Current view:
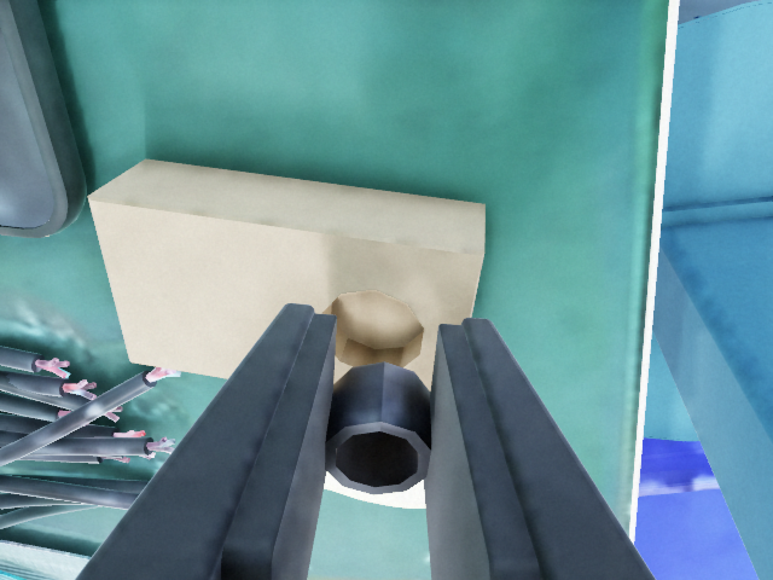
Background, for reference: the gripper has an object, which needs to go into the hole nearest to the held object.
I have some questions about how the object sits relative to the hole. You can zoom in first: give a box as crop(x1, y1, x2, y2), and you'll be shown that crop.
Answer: crop(300, 230, 550, 480)
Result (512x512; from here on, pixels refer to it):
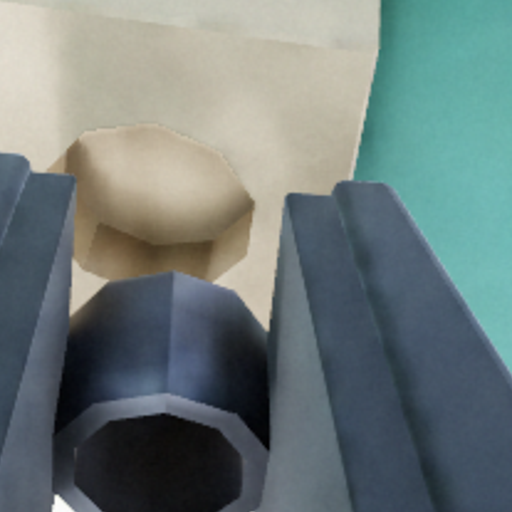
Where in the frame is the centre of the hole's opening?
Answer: [147, 213]
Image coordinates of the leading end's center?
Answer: [166, 347]
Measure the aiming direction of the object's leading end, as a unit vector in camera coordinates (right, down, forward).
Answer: [0.03, -0.56, 0.83]
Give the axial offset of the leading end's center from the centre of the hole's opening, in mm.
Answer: 11.5 mm
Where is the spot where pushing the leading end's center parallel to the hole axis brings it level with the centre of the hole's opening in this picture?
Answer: [190, 245]
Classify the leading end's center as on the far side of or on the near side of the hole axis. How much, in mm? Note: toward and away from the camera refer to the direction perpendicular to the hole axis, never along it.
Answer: far side, 2.0 mm
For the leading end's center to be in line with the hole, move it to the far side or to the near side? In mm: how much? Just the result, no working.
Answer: near side, 2.0 mm
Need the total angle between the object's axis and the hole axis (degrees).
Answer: 7°
